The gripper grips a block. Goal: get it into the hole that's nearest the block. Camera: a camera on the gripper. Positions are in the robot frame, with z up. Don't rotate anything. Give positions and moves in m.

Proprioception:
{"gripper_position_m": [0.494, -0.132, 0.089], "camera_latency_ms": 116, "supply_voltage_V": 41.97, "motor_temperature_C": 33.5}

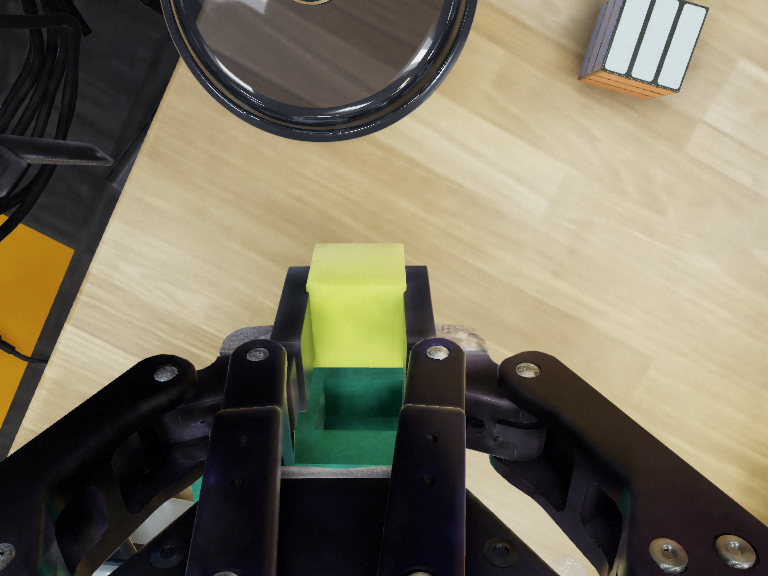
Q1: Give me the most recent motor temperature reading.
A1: 33.5 C

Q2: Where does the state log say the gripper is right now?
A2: [0.494, -0.132, 0.089]
